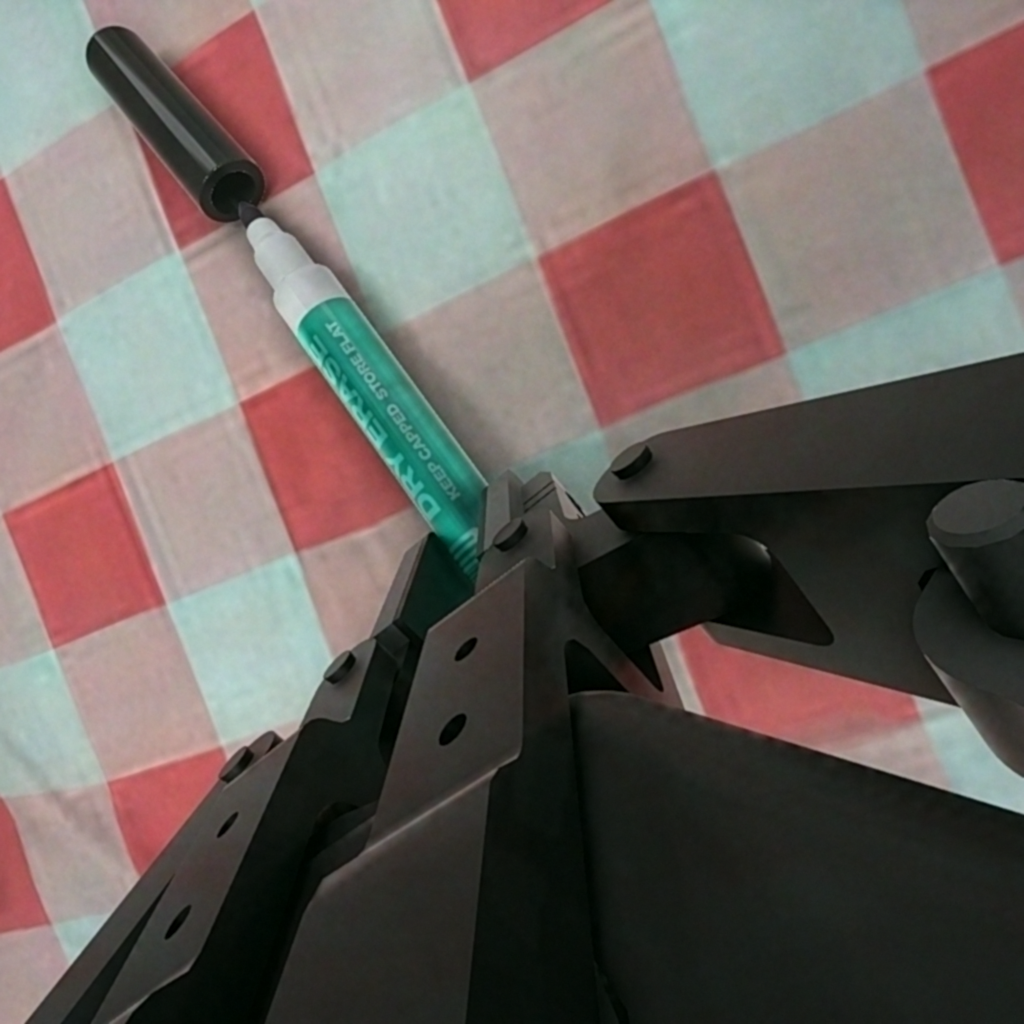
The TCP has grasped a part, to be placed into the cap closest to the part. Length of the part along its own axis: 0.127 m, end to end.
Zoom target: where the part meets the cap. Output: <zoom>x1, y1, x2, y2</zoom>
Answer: <zoom>170, 150, 330, 310</zoom>
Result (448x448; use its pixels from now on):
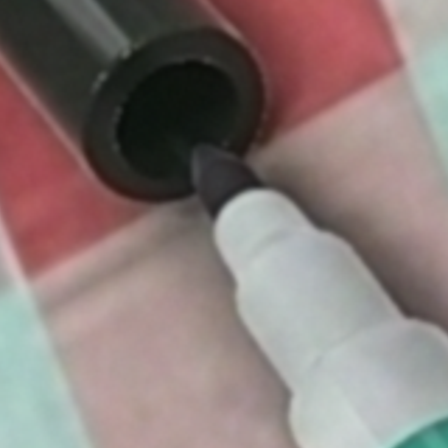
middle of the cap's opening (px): (179, 121)
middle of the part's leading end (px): (200, 150)
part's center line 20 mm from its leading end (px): (331, 330)
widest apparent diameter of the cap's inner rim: 134 px
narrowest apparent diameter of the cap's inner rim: 106 px
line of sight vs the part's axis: 47.3 deg
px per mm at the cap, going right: 12.3
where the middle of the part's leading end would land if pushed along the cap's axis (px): (188, 136)
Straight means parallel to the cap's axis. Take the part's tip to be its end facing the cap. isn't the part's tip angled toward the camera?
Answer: no
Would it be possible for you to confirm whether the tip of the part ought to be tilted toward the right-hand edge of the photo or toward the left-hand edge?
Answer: It ought to be tilted toward the left-hand edge.
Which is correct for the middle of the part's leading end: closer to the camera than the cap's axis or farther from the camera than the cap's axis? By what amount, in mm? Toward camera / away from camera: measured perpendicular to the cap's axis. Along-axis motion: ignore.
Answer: 2 mm farther
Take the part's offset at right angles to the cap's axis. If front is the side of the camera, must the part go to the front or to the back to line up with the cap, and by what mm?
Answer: To the front, 2 mm.
